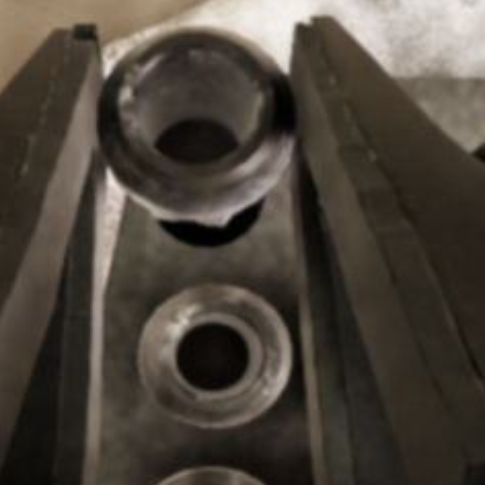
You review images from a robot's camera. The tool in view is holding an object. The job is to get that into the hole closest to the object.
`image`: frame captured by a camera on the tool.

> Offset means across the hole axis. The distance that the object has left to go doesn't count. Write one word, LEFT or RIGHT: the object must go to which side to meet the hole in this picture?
RIGHT
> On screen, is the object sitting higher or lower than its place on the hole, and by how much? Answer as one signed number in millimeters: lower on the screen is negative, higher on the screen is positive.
-2.3 mm
